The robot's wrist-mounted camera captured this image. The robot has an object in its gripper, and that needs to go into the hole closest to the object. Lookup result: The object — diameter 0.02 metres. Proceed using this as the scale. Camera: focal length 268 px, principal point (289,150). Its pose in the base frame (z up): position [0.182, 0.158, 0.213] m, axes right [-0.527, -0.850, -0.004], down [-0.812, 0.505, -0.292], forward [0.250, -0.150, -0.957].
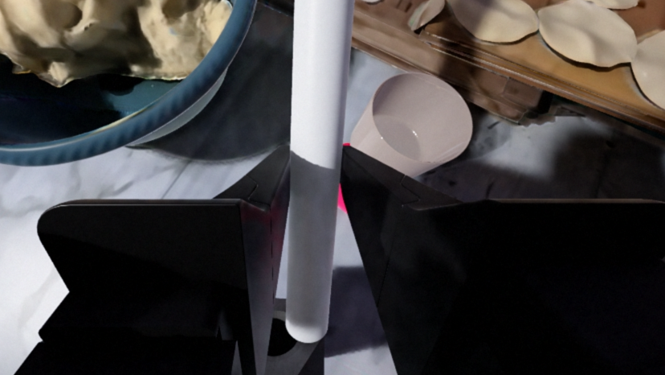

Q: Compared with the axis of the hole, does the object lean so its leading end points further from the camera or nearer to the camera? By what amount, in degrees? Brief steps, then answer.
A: Leading end at (306,323)
50 mm back along its center line: (311,230)
If it were straight, that would be at (304,229)
The difference has a component of 0.4 px nearer to the camera
At about 1.32 px/mm, that's 0.4 / 1.32 = 0.3 mm
Its rear end leans asin(0.3 / 50) = 0° that way
=> 0°
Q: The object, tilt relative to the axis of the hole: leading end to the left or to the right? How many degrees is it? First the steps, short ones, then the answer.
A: Leading end at (306,323)
50 mm back along its center line: (311,230)
If it were straight, that would be at (304,229)
The difference has a component of 6.8 px to the right
At about 2.35 px/mm, that's 6.8 / 2.35 = 2.9 mm
Its rear end leans asin(2.9 / 50) = 3° that way, so its leading end points to the left
=> 3° left
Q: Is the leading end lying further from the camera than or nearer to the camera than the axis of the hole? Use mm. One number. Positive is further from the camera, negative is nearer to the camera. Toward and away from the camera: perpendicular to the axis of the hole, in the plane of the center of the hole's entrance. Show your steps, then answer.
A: Leading end at (306,323), hole at (274,331)
Gap along the axis ≈ 1.6 mm
Pushed straight in, it lands at (306,325)
Its miss has a component of 4.0 px further from the camera
Scale that way ≈ 1.92 px/mm
Offset = 4.0 / 1.92 = 2.1 mm
=> 2.1
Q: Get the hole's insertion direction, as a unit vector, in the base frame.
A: [-0.73, 0.42, -0.53]
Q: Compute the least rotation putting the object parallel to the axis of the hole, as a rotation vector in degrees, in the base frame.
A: [-1, 1, 3]
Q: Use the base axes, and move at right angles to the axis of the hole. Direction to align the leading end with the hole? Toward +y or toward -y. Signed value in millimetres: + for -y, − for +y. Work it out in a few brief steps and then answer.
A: Move to the right ≈ -15.1 mm, along [-0.49, -0.87, -0.01]
Move further from the camera ≈ -2.1 mm, along [0.47, -0.25, -0.84]
y: -15.1 × -0.87 + -2.1 × -0.25 = 13.7 mm
=> -13.7
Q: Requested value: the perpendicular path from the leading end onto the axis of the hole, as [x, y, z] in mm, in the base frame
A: [6.4, 13.7, 2.0]
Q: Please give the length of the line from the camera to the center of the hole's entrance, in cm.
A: 15.1 cm
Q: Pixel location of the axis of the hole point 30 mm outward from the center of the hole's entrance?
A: (271,277)
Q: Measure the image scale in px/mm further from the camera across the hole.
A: 2.0
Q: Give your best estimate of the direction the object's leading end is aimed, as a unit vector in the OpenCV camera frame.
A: [-0.03, 0.96, 0.27]
